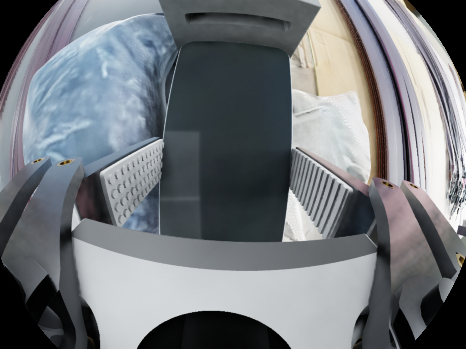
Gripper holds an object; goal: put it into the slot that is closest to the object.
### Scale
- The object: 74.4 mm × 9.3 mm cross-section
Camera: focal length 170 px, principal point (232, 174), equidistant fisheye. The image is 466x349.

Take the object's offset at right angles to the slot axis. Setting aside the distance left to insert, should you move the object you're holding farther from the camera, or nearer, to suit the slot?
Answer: Nearer
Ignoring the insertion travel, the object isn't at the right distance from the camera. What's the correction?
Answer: Bring it closer to the camera.
